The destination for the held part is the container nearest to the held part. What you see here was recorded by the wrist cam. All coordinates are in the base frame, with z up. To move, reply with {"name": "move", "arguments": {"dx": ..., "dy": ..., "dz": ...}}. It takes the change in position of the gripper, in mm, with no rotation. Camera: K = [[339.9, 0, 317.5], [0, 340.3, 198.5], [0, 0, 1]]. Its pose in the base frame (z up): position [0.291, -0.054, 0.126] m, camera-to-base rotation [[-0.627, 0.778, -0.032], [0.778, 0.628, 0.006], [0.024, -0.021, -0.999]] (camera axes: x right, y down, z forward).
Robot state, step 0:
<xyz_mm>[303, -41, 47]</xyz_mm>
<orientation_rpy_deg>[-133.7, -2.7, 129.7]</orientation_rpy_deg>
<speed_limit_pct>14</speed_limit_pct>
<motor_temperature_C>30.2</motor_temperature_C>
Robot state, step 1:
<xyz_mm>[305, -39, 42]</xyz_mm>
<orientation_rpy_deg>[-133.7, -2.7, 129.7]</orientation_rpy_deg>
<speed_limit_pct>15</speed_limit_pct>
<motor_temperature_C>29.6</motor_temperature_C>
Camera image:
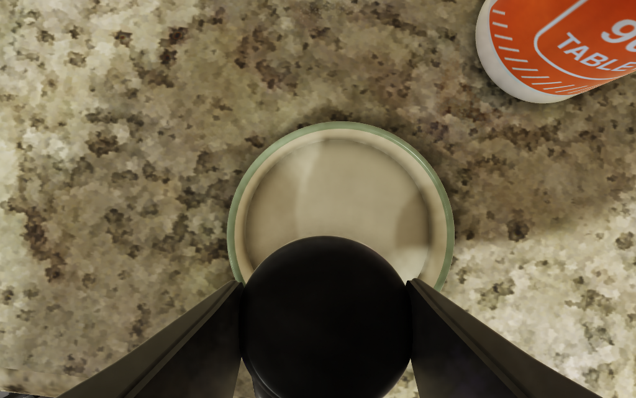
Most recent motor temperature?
29.6 C

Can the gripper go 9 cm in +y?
{"name": "move", "arguments": {"dx": 0, "dy": 90, "dz": 0}}

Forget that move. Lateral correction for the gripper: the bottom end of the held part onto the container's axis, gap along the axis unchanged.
{"name": "move", "arguments": {"dx": -18, "dy": -6, "dz": 0}}

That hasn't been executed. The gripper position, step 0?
[303, -41, 47]
